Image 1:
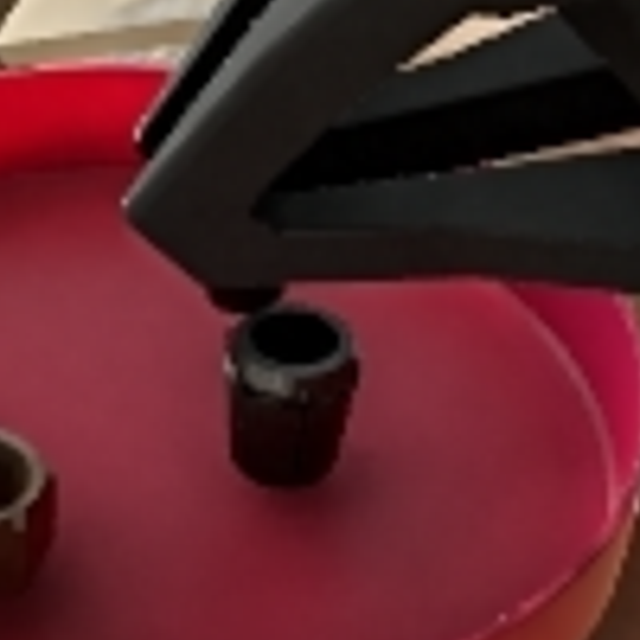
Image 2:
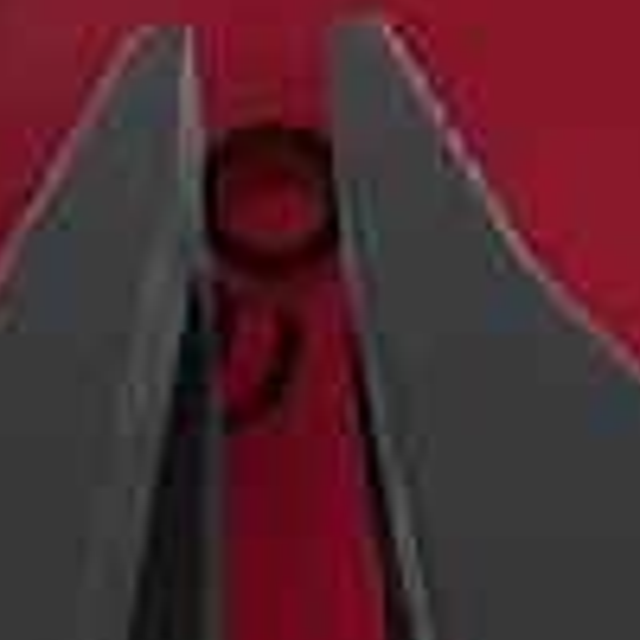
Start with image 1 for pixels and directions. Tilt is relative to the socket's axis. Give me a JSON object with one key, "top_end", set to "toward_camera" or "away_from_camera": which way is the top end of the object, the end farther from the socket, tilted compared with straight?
{"top_end": "toward_camera"}
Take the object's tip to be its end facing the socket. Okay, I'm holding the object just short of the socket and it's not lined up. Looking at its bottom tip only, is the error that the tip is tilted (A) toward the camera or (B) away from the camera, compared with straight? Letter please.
B
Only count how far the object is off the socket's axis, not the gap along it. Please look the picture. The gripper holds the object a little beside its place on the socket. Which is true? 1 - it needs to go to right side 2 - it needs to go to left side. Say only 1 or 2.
1
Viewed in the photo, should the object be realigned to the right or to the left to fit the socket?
Right
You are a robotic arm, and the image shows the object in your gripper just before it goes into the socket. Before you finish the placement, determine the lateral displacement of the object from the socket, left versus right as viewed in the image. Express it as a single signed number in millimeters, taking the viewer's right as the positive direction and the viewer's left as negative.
-6.0 mm
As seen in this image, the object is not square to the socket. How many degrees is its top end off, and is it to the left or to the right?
12.8 degrees, to the left
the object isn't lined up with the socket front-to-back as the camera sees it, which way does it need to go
forward, toward the camera
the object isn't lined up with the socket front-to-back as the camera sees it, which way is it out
back, away from the camera
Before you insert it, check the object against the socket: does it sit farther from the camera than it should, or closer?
Farther
